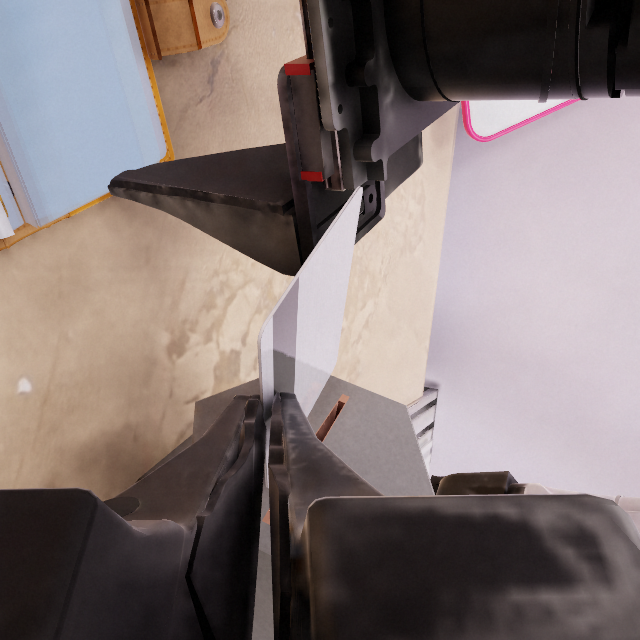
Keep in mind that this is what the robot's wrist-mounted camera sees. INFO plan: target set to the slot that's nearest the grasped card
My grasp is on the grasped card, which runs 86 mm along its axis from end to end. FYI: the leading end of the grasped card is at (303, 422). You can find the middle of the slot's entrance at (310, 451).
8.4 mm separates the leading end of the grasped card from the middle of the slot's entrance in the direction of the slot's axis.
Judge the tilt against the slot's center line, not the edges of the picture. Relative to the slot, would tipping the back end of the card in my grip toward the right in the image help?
Yes

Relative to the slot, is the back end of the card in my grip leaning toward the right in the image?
No

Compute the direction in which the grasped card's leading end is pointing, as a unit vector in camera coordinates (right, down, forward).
[-0.06, 0.60, 0.79]

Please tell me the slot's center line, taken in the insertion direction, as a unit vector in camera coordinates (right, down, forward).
[-0.14, 0.79, 0.60]

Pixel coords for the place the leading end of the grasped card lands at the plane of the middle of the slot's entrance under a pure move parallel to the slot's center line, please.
(300, 438)

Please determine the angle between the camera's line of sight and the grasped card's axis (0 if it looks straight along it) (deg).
27

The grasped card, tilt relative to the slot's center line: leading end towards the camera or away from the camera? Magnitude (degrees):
16° away

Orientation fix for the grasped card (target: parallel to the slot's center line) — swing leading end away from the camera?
no

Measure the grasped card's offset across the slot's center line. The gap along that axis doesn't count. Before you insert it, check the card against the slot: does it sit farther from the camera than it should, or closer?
Farther

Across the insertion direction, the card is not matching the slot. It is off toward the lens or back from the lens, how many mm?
Back from the lens, 4.9 mm.
